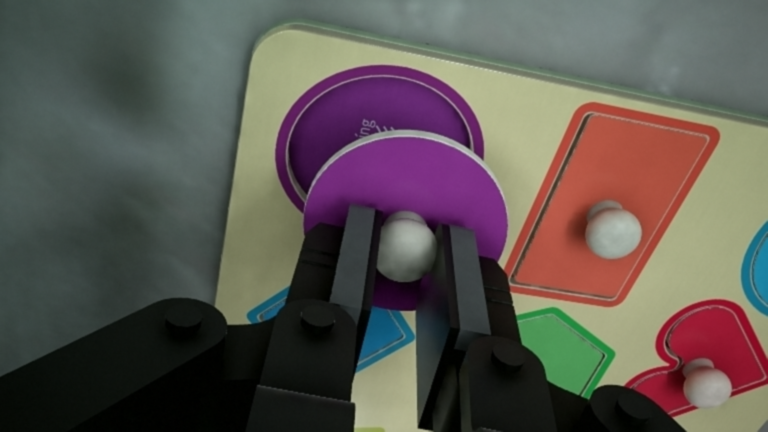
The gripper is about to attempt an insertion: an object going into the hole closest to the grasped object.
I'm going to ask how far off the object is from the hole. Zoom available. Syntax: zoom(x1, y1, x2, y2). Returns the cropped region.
zoom(160, 0, 520, 360)
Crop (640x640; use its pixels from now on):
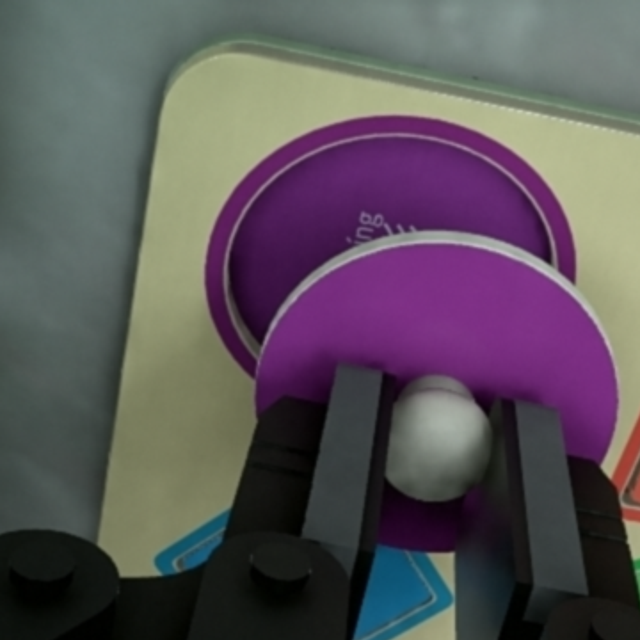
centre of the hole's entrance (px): [391, 284]
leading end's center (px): [436, 394]
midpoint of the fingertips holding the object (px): [426, 487]
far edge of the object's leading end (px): [444, 537]
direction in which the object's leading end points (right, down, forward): [0.04, -0.51, 0.86]
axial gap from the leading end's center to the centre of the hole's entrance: 24 mm
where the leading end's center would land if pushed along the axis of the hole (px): [424, 282]
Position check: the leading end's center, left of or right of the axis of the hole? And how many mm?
right, 4 mm
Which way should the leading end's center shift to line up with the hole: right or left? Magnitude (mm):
left, 4 mm
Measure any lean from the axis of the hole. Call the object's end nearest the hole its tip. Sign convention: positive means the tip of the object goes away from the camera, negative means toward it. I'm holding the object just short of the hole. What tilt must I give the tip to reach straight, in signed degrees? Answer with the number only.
-7
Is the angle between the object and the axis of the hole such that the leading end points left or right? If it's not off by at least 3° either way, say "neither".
right
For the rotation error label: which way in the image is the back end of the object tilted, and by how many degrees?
Left, 4°
